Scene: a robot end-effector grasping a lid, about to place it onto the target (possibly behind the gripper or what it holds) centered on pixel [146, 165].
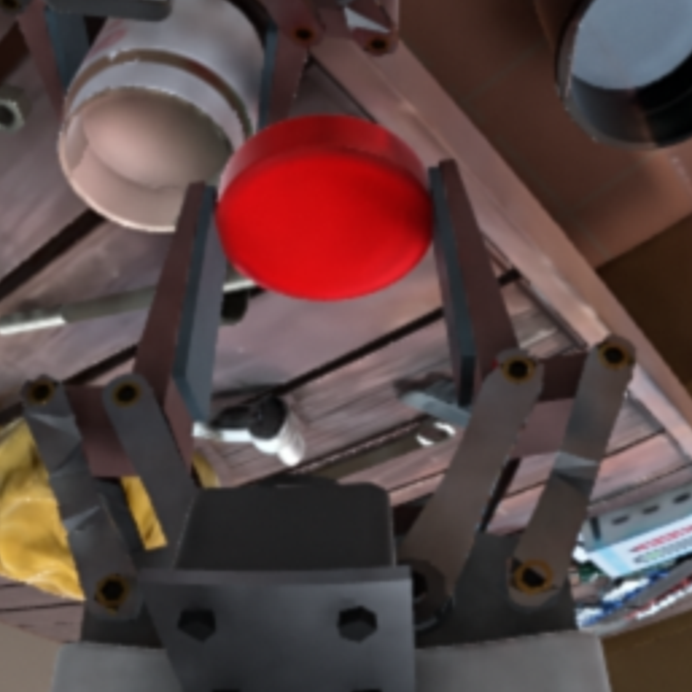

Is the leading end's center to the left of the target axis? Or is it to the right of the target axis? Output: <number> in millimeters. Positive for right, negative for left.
49.0
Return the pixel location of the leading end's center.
(325, 199)
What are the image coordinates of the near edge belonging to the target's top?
(151, 87)
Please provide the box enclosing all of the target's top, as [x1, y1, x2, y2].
[58, 86, 237, 232]
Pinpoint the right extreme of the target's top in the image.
(238, 180)
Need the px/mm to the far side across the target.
2.8
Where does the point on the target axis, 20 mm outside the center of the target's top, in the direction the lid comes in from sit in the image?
(131, 214)
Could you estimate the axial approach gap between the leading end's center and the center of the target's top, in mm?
6.5 mm
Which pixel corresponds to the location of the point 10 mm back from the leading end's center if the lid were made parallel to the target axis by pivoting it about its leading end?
(325, 225)
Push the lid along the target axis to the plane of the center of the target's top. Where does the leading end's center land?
(325, 183)
